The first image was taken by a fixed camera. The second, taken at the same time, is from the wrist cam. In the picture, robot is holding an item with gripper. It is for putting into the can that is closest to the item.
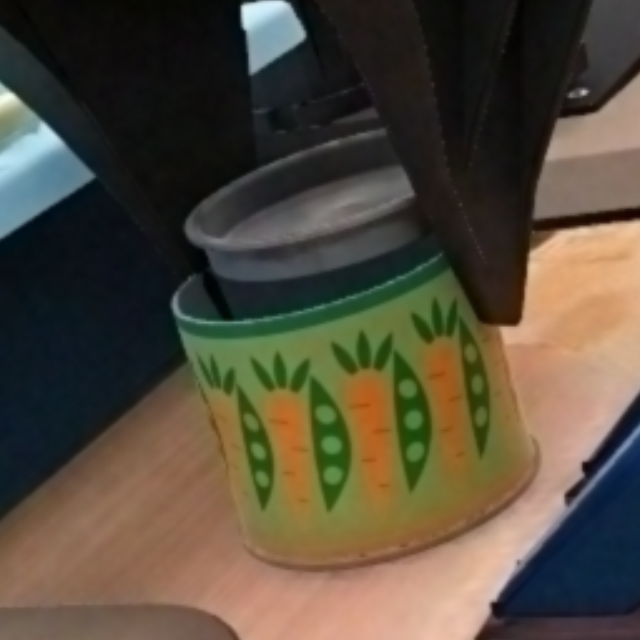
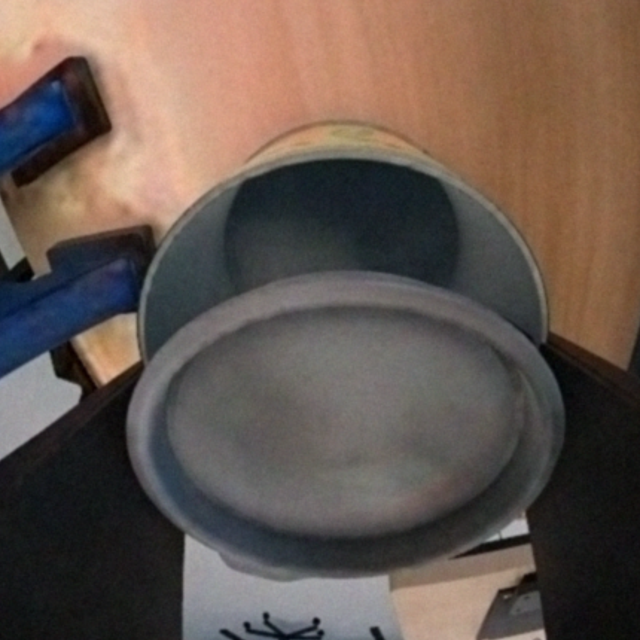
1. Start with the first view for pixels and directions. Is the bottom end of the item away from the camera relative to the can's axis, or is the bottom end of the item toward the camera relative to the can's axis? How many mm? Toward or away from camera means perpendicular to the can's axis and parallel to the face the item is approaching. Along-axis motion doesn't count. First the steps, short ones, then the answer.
The first view: leading end at (348, 223), can at (319, 259)
The second view: leading end at (346, 443), can at (344, 373)
Let g be the gap along the axis, d the offset away from the first view's camera, and s the offset to the right in the first view
s ≈ 7.8 mm
In the first view it looks 5.5 mm out along the axis: 0.96 g + 0.28 d = 5.5
In the second view it looks 0.1 mm across the axis (right is positive): 0.66 d - 0.75 s = 0.1
Solving: g = 3.1 mm, d = 9.0 mm
So: away, 9.0 mm
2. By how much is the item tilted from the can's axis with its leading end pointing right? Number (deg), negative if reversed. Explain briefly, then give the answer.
Leading end at (348, 223)
10 mm back along its center line: (334, 178)
If it were straight, that would be at (335, 178)
The difference has a component of 0.9 px left
At about 4.86 px/mm, that's 0.9 / 4.86 = 0.2 mm
Its back end leans asin(0.2 / 10) = 1° that way, so its leading end points right
So: 1
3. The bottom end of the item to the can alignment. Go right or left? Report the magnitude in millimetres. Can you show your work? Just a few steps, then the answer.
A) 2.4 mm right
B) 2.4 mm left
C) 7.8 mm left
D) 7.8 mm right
Leading end at (348, 223), can at (319, 259)
Gap along the axis ≈ 3.2 mm
Pushed straight in, it lands at (352, 237)
Its miss has a component of 38.0 px right
Scale that way ≈ 4.86 px/mm
Offset = 38.0 / 4.86 = 7.8 mm
So: C
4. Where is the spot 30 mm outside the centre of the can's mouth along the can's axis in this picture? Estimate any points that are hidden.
(277, 121)
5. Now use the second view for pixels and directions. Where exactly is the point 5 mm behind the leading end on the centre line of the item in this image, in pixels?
(347, 467)
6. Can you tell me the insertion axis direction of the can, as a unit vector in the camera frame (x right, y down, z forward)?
[-0.02, -0.64, 0.76]
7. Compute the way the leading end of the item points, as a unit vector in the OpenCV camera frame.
[-0.03, -0.63, 0.78]
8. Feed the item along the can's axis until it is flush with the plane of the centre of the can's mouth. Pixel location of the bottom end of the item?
(345, 429)
